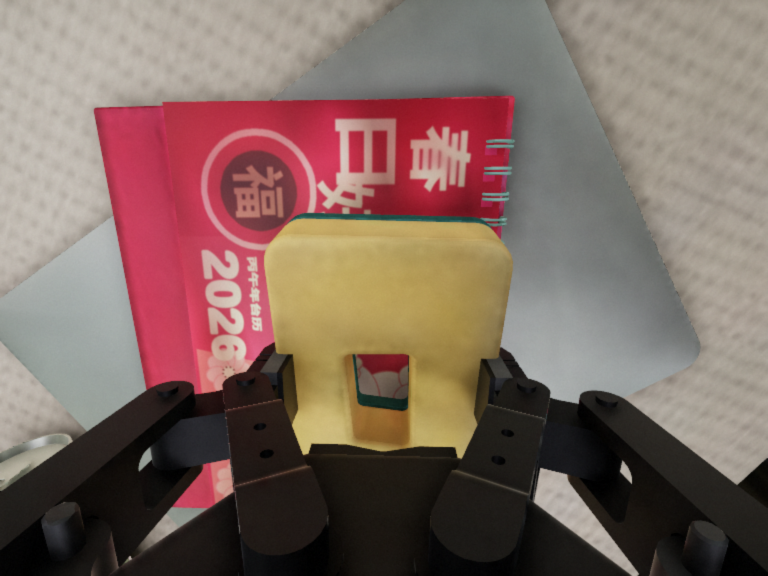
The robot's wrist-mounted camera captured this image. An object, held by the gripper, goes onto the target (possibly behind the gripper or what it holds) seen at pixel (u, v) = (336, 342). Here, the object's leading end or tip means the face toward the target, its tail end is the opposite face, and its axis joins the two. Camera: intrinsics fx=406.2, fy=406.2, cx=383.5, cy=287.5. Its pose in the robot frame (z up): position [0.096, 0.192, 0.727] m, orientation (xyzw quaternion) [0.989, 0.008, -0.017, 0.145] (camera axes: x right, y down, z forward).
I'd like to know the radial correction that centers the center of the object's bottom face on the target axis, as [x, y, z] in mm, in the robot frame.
[-24.6, -9.1, 0.0]
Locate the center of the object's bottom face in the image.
(386, 353)
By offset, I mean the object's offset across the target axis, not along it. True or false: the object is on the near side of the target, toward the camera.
True
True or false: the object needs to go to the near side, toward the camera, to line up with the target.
False
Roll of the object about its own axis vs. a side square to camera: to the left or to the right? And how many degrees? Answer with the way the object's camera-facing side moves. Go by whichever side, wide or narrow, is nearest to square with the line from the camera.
0°
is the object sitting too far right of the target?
yes
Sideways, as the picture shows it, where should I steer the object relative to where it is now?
Further left
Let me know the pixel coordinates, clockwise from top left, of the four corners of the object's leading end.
(283, 211), (496, 216), (463, 460), (304, 455)
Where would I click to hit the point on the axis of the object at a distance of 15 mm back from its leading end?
(385, 376)
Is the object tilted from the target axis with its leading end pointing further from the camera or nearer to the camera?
nearer
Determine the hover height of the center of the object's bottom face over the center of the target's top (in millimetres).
29.4
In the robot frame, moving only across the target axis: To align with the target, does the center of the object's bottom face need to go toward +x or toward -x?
-x
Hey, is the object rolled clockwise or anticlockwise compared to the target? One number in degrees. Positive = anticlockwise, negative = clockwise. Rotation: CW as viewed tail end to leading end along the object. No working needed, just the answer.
-1
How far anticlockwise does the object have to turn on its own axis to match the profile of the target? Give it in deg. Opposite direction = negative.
1
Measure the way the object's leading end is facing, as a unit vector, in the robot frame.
[-0.01, 0.14, -0.99]
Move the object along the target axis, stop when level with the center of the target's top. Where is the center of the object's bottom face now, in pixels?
(388, 325)
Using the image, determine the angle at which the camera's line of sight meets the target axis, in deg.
26
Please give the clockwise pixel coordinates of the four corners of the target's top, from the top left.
(155, 95), (510, 97), (471, 525), (213, 515)
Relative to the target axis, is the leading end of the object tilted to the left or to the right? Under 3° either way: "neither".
neither
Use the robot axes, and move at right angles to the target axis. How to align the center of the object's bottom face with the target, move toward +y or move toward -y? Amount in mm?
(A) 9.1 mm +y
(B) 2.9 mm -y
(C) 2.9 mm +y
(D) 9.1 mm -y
D
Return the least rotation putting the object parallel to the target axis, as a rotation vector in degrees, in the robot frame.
[-8, -1, 0]
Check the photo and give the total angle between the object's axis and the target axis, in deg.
8
